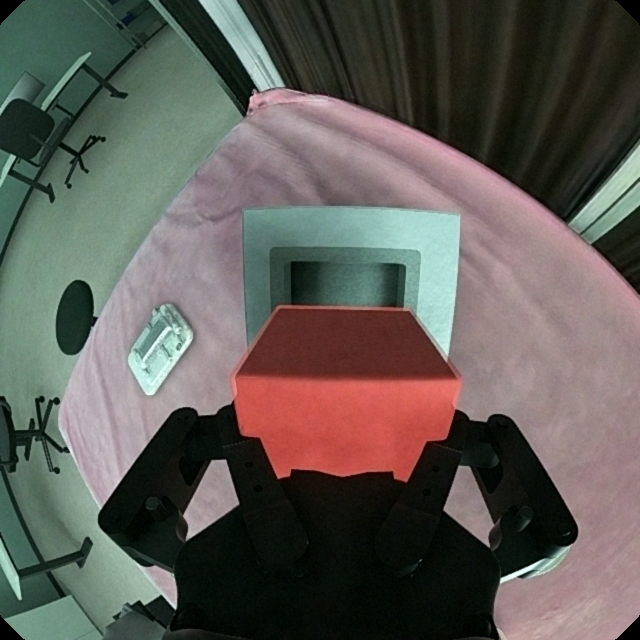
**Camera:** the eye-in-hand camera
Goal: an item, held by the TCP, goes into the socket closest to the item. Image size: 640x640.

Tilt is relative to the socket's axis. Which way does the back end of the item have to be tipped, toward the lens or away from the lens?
Toward the lens

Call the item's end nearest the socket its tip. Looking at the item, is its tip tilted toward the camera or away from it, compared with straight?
toward

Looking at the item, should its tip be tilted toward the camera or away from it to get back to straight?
away

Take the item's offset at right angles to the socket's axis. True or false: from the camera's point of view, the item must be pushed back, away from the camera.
False

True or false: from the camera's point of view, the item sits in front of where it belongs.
False

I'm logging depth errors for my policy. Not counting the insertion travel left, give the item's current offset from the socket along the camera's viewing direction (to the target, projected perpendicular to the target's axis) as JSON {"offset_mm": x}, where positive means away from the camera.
{"offset_mm": 18.7}
